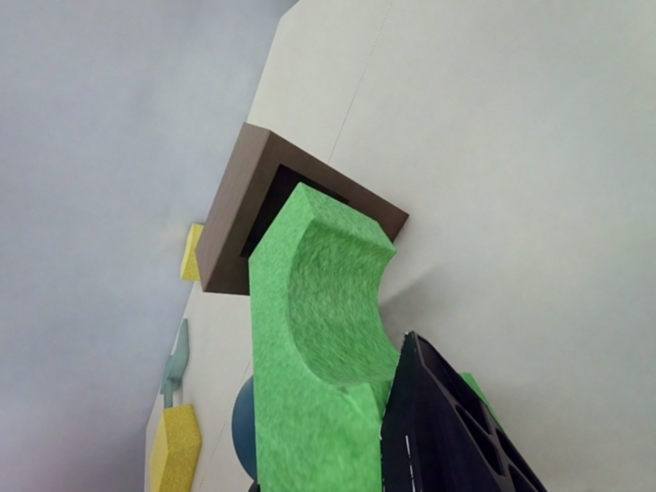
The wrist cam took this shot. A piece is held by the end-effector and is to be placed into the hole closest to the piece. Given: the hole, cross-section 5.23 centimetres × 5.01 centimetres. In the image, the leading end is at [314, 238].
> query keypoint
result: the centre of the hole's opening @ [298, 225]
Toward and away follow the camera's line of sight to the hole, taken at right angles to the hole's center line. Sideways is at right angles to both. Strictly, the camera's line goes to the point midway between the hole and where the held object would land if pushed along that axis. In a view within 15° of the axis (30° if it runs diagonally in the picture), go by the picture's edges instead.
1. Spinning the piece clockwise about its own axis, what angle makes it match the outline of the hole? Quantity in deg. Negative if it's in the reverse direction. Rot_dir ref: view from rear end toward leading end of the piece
1

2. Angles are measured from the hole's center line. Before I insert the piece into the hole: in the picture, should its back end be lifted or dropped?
Lifted

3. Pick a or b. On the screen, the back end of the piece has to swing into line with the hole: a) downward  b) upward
b

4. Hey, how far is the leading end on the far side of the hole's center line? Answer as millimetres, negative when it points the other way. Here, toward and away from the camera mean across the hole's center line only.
0.5

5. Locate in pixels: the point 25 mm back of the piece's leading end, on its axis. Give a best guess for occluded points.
[326, 276]

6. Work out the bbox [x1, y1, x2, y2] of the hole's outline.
[239, 163, 349, 270]

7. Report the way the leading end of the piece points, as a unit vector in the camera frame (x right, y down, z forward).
[-0.25, -0.70, 0.66]

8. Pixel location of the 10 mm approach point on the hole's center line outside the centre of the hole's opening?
[306, 233]

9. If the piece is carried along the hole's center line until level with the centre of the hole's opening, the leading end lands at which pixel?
[300, 225]

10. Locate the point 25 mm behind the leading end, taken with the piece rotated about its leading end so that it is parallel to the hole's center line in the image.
[340, 263]
